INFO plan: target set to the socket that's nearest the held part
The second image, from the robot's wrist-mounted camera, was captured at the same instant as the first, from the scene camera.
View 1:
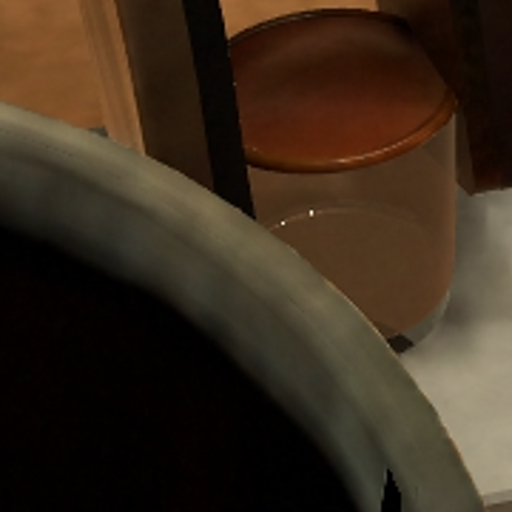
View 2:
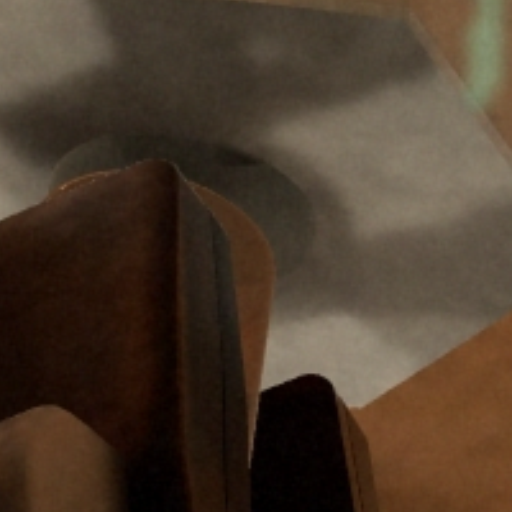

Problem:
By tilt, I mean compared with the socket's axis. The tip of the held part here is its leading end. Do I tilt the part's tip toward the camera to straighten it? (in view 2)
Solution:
Yes.
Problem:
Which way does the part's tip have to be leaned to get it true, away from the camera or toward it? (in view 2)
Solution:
Toward
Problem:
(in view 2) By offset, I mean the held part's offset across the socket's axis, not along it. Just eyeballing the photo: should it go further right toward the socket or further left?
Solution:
It should go further right.
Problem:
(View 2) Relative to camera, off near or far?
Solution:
Far
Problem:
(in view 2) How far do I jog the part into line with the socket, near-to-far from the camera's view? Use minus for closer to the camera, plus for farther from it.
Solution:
-1.6 mm
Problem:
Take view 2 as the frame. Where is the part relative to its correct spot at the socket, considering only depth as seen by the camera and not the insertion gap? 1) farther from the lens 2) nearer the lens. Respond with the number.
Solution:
1
